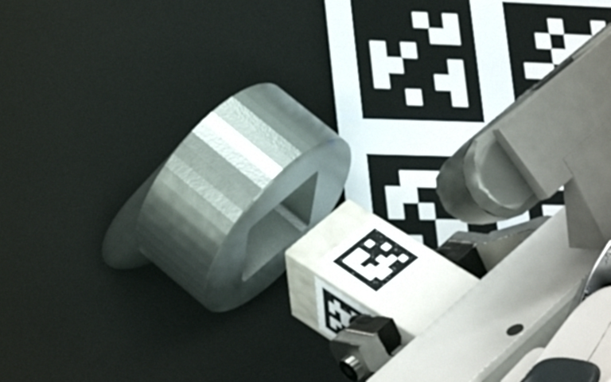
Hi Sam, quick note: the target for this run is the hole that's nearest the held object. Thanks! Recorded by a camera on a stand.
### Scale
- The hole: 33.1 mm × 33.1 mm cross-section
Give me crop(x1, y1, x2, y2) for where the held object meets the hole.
crop(200, 42, 540, 382)
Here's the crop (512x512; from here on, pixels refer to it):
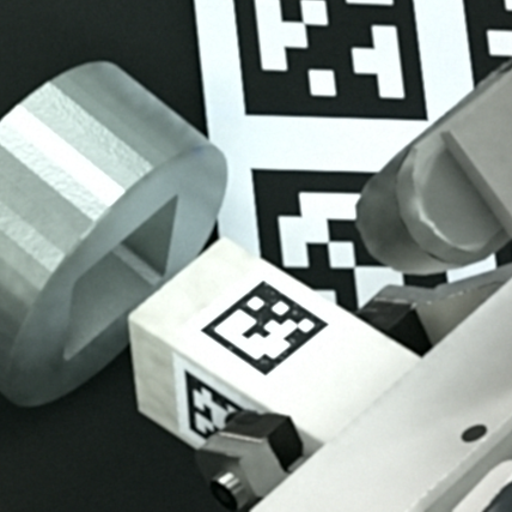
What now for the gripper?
Swing the held object's tail end 6 degrees toward the bottom of the picture and 12 degrees away from the viewer, pivoting on its leading end. Move the held object 1 mm toward the bottom of the picture and 7 mm away from the viewer. Then push it straight in.
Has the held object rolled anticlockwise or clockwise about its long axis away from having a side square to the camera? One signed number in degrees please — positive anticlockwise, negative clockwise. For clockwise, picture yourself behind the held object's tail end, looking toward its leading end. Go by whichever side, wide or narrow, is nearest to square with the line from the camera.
-32
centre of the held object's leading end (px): (180, 322)
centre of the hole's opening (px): (120, 279)
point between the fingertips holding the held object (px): (300, 397)
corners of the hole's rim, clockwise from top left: (73, 282), (179, 191), (165, 276), (62, 365)
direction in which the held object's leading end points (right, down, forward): [-0.73, -0.45, 0.51]
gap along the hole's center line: 19 mm
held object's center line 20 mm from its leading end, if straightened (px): (250, 380)
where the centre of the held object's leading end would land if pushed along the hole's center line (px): (115, 269)
